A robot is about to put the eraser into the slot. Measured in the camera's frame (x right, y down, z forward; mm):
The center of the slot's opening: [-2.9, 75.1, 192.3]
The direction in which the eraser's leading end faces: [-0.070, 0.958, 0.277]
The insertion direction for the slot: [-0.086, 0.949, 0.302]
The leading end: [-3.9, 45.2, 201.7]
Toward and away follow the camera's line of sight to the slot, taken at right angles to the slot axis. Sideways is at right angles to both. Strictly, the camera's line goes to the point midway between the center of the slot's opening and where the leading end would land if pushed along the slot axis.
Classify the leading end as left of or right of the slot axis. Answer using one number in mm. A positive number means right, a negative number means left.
-3.9
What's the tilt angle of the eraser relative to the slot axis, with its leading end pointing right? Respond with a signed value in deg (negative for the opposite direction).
1
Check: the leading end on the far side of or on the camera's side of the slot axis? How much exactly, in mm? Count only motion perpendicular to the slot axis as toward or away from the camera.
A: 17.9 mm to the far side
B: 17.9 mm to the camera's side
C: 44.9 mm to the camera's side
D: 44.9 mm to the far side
A
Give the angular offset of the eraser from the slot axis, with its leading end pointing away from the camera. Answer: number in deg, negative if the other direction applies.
-1
